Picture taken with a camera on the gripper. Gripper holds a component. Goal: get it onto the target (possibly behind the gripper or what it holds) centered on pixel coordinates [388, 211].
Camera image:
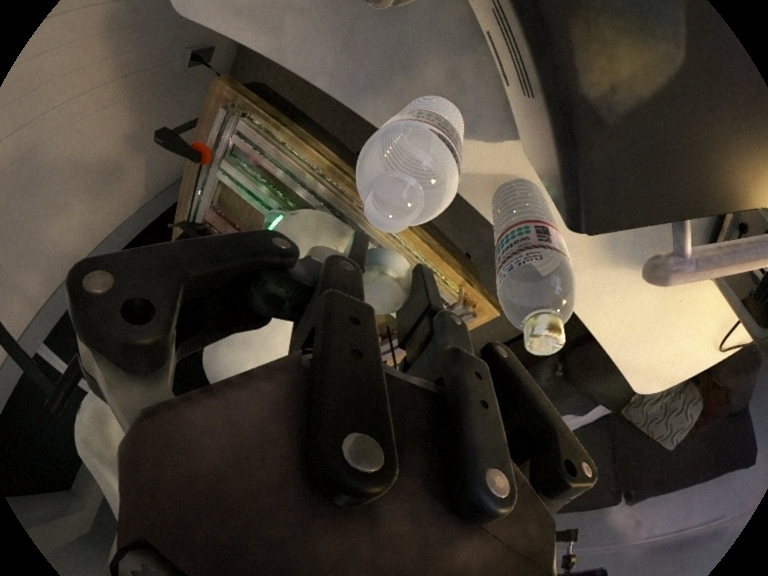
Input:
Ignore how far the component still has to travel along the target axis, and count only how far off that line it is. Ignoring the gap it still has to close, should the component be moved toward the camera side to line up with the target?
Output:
Yes
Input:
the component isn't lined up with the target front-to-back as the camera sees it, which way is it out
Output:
back, away from the camera
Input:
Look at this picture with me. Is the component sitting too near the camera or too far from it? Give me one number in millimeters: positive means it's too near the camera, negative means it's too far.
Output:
-15.7 mm
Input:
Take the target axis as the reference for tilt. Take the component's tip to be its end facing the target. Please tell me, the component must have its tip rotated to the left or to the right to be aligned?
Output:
To the right.
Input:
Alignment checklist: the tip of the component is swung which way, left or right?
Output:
left
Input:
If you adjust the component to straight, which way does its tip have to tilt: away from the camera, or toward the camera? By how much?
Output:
Toward the camera, 5 degrees
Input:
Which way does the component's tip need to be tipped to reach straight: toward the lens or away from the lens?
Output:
Toward the lens, by 5°.
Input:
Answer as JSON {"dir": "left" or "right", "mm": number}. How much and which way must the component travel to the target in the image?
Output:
{"dir": "left", "mm": 8.3}
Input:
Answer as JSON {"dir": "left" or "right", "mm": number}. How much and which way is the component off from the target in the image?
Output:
{"dir": "right", "mm": 8.3}
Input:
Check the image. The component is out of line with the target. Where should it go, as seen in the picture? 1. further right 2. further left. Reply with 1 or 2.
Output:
2
